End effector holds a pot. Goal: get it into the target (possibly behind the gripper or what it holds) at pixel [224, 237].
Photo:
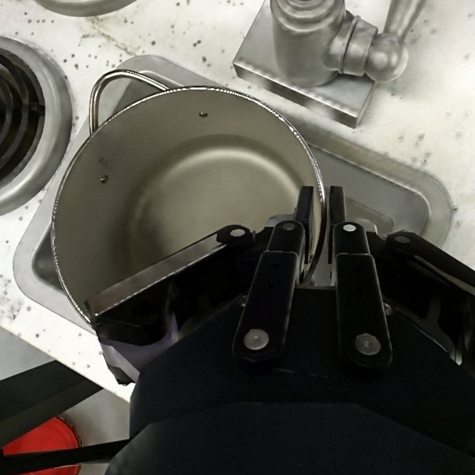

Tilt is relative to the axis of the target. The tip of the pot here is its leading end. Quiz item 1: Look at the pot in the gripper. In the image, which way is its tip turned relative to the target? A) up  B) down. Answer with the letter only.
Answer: B

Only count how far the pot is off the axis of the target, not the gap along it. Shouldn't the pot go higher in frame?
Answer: No

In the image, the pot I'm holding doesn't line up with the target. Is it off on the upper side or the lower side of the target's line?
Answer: upper
